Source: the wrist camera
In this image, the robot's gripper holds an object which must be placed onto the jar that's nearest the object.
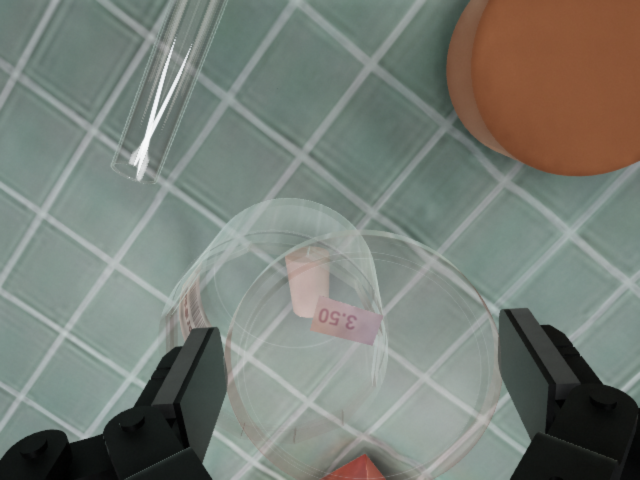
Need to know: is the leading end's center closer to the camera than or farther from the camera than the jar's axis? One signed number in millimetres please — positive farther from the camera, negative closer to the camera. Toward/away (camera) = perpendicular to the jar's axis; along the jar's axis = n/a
-8
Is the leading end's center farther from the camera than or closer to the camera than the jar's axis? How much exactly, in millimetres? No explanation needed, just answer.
8 mm closer
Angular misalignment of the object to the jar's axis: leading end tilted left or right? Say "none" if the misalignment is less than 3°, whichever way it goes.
none
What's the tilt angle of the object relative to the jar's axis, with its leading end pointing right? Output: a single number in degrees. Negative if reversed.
1.4
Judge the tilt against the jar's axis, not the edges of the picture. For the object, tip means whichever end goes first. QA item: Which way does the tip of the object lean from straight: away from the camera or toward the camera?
The tip leans 6.0° away from the camera.
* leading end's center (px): [360, 358]
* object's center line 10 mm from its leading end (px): [360, 373]
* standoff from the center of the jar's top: 11 mm
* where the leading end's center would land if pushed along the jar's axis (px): [359, 342]
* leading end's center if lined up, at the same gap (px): [267, 369]
